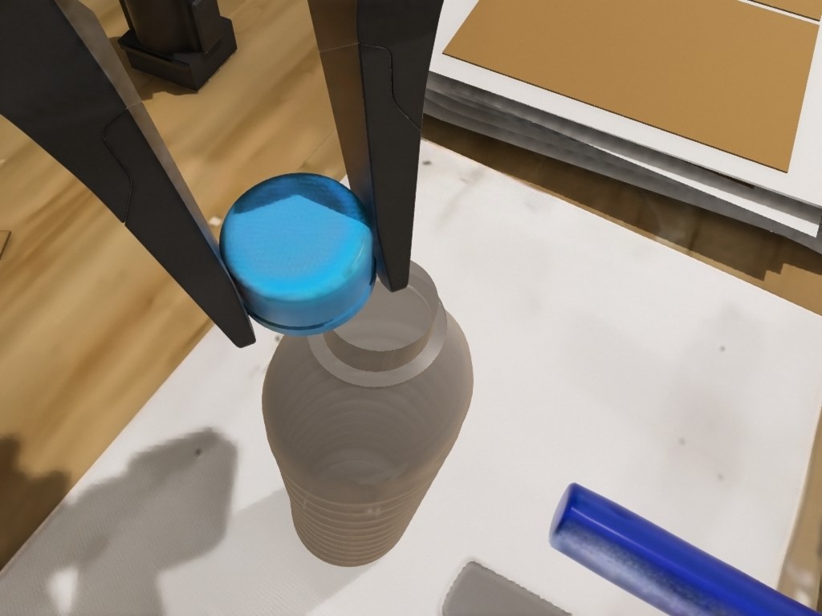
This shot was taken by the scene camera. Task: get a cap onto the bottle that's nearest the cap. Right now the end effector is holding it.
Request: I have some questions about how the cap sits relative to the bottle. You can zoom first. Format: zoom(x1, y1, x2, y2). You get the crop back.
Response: zoom(130, 50, 600, 520)
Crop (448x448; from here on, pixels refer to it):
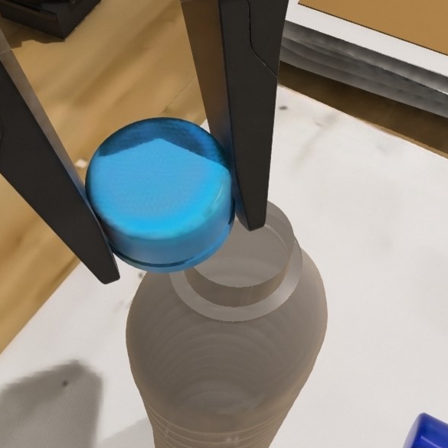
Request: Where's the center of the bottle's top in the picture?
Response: [239, 238]
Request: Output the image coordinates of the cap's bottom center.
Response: [167, 210]
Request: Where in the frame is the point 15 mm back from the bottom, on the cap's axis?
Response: [157, 176]
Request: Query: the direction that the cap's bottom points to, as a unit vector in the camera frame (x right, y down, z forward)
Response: [0.00, 0.44, 0.90]
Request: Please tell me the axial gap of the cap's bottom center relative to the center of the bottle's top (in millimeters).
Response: 3.1 mm
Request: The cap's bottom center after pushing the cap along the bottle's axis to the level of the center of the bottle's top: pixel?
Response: [168, 218]
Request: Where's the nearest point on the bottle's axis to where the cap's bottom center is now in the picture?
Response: [239, 231]
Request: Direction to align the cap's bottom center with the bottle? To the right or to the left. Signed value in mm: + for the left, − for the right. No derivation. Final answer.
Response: -16.4
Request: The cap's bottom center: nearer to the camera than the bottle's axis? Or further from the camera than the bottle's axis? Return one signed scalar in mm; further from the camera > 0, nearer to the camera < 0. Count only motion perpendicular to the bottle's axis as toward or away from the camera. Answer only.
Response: 7.1
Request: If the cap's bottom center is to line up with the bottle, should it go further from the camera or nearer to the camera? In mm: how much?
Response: nearer, 7.1 mm
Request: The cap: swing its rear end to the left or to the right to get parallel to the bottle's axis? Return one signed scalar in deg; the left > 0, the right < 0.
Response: -3
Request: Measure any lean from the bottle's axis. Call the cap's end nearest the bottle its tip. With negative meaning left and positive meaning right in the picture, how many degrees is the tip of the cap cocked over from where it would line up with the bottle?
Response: 3°
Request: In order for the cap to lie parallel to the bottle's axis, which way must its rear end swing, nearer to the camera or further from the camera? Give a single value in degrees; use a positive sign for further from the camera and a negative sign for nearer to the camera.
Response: 5
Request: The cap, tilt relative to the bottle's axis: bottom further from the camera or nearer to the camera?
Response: further
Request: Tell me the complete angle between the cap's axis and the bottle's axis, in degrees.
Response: 6 degrees
